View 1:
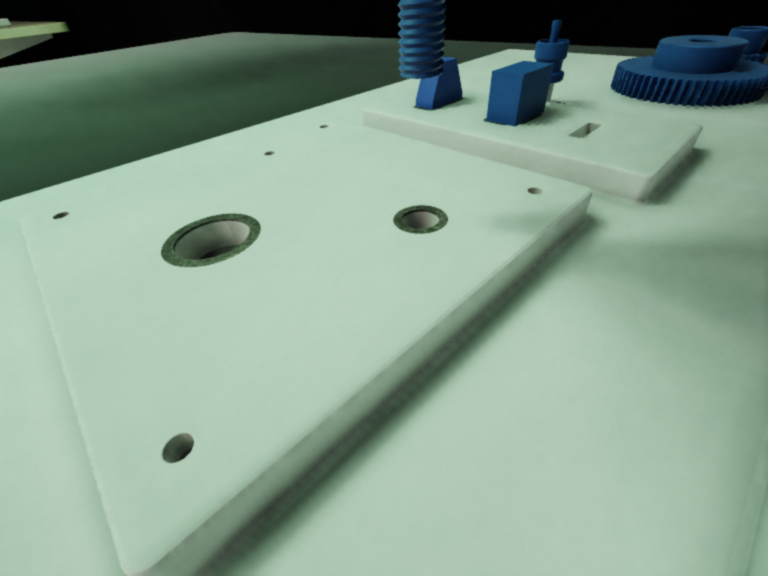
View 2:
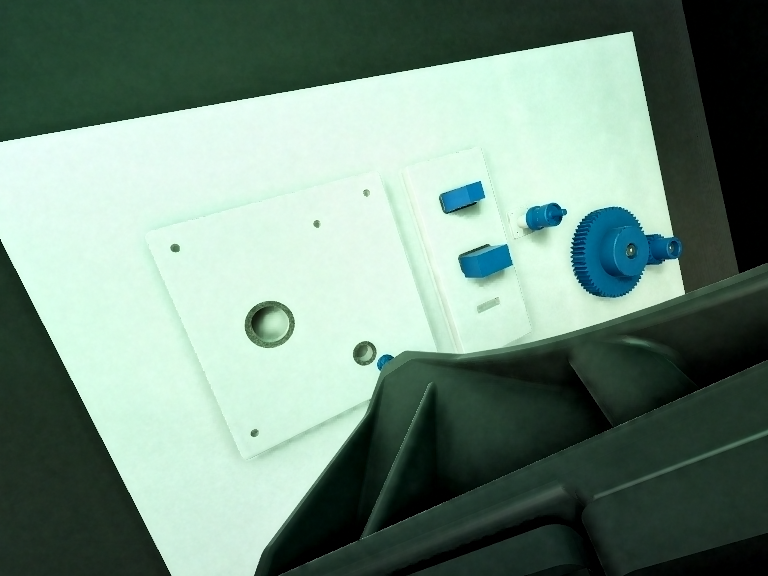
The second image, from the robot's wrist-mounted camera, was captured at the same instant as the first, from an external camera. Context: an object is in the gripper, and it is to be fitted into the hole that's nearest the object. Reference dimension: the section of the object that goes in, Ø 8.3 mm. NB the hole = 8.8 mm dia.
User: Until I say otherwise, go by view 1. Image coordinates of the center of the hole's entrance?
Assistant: [420, 218]
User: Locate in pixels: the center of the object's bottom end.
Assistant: [420, 73]
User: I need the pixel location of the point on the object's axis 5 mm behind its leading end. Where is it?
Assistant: [421, 40]
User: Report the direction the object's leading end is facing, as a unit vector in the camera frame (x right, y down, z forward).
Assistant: [0.06, 0.73, 0.68]
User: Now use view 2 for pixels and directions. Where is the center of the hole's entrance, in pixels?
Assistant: [364, 353]
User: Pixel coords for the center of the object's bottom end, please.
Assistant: [385, 363]
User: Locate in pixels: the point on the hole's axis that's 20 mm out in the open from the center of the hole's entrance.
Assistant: [376, 363]
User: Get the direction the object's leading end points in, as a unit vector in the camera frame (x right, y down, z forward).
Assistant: [-0.32, -0.05, 0.95]
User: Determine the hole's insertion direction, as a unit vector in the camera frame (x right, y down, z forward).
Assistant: [-0.33, -0.03, 0.94]
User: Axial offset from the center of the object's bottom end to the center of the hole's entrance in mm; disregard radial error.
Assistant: 29.1 mm
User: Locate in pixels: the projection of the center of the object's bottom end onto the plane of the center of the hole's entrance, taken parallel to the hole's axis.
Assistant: [367, 349]
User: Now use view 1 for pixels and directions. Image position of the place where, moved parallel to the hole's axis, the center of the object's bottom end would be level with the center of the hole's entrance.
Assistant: [420, 213]
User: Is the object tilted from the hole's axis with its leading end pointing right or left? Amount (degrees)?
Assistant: 0 deg
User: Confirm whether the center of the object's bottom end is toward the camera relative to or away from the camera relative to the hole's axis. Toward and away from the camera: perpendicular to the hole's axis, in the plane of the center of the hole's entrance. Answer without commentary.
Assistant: Away
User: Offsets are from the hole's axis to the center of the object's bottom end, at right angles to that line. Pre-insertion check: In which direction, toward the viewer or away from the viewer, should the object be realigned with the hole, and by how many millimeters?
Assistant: Toward the viewer, 2.4 mm
